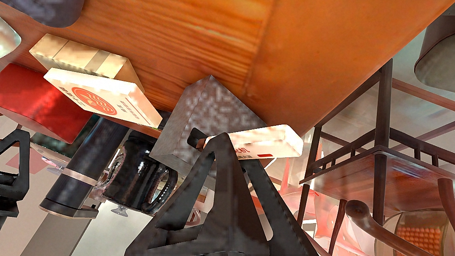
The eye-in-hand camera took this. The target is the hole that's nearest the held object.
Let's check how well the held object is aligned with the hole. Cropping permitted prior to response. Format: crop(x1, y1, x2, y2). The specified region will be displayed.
crop(160, 110, 290, 240)
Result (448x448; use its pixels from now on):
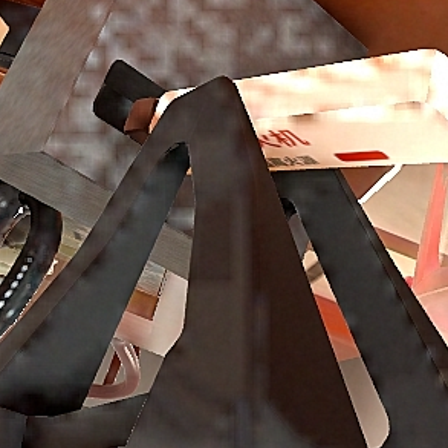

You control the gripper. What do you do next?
Swing the held object's tail end 5° toward the viewer, pivoting on its leading end. Shift the held object 5.7 mm toward the top of the picture. Then guide it straight in.

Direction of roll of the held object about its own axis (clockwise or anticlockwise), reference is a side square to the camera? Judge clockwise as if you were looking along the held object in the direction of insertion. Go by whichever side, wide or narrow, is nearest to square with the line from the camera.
clockwise
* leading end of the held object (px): (156, 137)
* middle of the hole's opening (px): (144, 111)
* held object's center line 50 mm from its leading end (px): (344, 117)
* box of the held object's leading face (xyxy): [119, 104, 190, 173]
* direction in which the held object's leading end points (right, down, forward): [-0.70, 0.13, 0.70]
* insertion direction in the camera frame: [-0.65, 0.12, 0.75]
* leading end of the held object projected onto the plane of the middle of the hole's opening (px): (148, 137)
